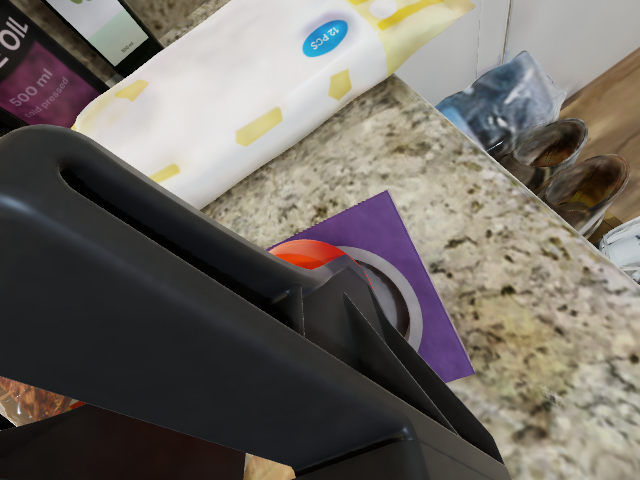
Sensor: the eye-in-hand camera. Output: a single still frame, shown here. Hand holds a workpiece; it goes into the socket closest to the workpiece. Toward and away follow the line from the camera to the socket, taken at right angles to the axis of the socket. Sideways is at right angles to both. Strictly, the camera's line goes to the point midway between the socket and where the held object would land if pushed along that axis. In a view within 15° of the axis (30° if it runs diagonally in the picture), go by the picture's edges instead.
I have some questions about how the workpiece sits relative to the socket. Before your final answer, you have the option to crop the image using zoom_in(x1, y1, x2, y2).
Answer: zoom_in(190, 130, 510, 450)
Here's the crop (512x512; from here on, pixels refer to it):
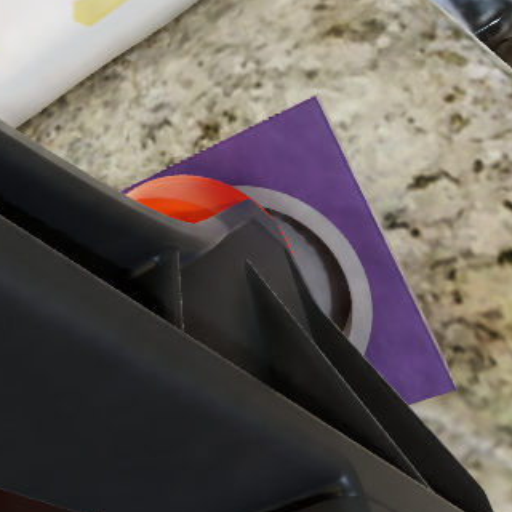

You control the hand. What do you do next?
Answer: Swing the workpiece's tail end 4° towards the camera, pivoting on its leading end. Shift the workpiece 16.0 mm right and 2.0 mm away from the camera. Then guide it straight in.
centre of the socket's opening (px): (243, 307)
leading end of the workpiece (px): (192, 278)
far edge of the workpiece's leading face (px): (150, 357)
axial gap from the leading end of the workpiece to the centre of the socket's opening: 4.9 mm
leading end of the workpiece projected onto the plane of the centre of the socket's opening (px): (196, 272)
